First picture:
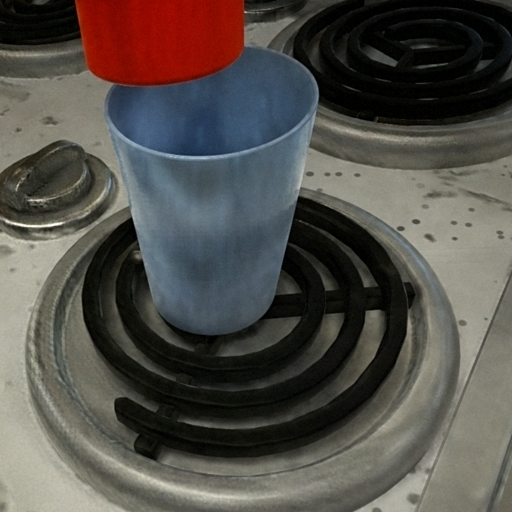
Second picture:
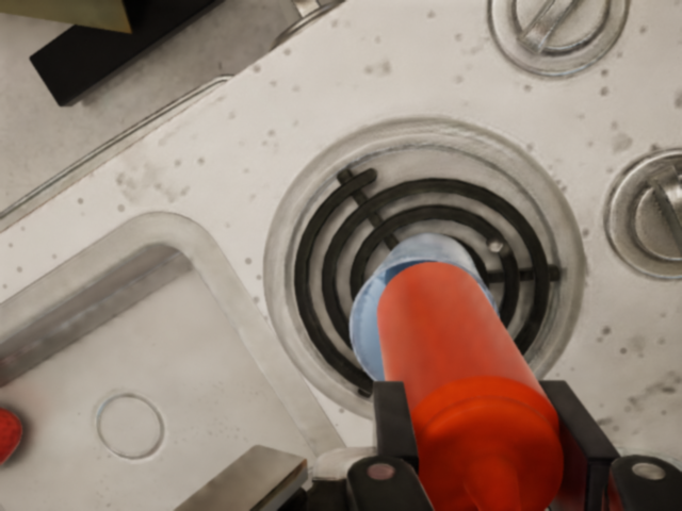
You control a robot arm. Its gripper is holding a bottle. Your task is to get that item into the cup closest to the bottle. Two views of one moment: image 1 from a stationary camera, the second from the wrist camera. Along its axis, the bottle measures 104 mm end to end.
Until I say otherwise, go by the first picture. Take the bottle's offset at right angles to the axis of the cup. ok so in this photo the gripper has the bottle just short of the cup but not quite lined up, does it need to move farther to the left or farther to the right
farther to the right

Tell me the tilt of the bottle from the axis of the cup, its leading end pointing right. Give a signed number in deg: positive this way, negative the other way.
-1

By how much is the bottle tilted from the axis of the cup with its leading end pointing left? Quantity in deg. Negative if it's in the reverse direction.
1

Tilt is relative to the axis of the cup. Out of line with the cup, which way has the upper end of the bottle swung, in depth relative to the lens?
Away from the lens

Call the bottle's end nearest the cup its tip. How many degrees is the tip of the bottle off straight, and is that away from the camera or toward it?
9°, toward the camera

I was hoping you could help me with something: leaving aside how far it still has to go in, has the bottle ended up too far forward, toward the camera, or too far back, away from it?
forward
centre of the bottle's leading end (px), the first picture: (165, 58)
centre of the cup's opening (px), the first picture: (209, 95)
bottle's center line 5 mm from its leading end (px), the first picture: (162, 34)
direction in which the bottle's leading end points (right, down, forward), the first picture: [0.11, 0.75, 0.66]
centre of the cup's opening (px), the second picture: (423, 330)
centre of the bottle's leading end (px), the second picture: (431, 312)
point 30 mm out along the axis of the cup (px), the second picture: (421, 362)
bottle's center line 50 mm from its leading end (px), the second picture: (457, 385)
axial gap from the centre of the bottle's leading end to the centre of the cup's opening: 10.6 mm
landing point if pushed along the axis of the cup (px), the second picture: (431, 303)
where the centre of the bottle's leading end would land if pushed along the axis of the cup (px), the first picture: (170, 104)
